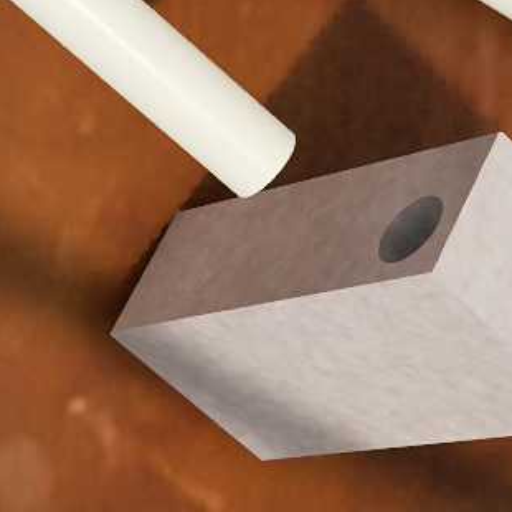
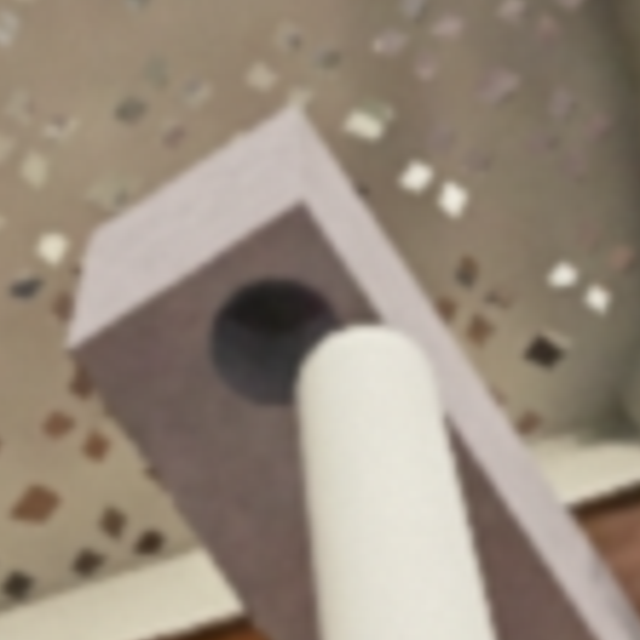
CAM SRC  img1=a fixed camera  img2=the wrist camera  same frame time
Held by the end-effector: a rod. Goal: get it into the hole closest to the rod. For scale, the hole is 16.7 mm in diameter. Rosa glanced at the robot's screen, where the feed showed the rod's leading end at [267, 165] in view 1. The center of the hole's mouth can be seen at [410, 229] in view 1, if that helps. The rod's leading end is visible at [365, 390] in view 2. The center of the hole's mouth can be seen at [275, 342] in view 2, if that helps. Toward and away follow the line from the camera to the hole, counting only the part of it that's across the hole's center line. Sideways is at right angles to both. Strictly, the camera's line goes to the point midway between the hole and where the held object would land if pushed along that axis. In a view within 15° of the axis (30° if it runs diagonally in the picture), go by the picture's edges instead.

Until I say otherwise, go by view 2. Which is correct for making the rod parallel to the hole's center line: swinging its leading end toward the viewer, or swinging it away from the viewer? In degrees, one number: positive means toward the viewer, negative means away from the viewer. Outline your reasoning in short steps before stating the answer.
If it were straight, the rod would be seen about 20° from end-on
It's seen about 25° from end-on
Its back end leans 25 - 20 = 5° away from the viewer, so its leading end points toward the viewer
Answer: -5

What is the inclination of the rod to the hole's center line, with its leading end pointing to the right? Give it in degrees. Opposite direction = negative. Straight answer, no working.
-1

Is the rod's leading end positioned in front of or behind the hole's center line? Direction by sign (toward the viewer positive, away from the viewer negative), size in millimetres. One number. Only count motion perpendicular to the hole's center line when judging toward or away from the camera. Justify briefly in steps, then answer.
View 2: leading end at [365, 390], hole at [275, 342]
View 1: leading end at [267, 165], hole at [410, 229]
Let g be the gap along the axis, d the offset away from view 2's camera, and s the offset to the right in view 2
s ≈ 10.2 mm
In view 2 it looks 5.7 mm out along the axis: 0.32 g + 0.95 d - 0.05 s = 5.7
In view 1 it looks 27.9 mm out along the axis: 0.89 g + 0.46 d - 0.04 s = 27.9
Solving: g = 34.4 mm, d = -5.1 mm
Answer: 5.1
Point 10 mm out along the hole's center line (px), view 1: [377, 198]
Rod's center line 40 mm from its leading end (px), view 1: [110, 29]
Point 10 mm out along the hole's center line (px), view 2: [276, 369]
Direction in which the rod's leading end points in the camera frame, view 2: [-0.09, -0.16, 0.98]
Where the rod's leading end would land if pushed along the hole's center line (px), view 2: [352, 295]
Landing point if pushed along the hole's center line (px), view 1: [387, 275]
